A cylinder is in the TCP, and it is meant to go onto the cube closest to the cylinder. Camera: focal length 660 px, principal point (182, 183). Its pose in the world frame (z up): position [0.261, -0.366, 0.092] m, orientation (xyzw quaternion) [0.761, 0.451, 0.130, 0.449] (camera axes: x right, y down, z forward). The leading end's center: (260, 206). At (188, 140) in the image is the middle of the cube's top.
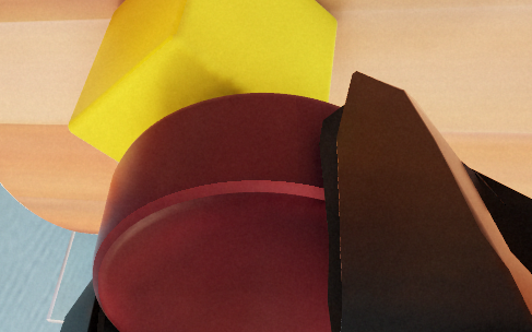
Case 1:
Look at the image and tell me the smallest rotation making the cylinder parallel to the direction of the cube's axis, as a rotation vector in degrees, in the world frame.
[10, 4, 0]
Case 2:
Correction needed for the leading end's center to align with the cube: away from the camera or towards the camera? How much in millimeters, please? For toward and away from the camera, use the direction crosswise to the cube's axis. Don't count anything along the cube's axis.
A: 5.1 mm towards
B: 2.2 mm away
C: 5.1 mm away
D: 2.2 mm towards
B
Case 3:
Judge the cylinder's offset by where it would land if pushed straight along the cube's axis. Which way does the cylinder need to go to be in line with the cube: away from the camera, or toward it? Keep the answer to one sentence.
It needs to go away from the camera.
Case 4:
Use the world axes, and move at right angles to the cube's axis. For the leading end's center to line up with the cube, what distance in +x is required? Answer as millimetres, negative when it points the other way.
-6.2
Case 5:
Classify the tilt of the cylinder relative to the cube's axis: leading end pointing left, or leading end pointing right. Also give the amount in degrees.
6° left
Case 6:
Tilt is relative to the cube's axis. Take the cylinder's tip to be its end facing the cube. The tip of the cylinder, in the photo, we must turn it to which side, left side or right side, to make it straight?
right
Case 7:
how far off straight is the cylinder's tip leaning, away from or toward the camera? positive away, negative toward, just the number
+10°
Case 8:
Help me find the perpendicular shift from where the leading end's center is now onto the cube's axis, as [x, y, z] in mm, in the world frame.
[-6.2, -10.9, 0.0]
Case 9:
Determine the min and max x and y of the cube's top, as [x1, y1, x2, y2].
[62, 37, 325, 215]
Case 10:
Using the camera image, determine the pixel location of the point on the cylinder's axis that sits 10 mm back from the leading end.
(259, 263)
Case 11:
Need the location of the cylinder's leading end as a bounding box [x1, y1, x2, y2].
[113, 86, 417, 293]
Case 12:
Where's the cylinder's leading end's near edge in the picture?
(292, 88)
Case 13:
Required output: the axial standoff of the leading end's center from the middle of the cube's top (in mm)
10.4
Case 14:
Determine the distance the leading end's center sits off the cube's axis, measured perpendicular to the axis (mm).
12.6
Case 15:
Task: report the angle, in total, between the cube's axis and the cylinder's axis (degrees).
11
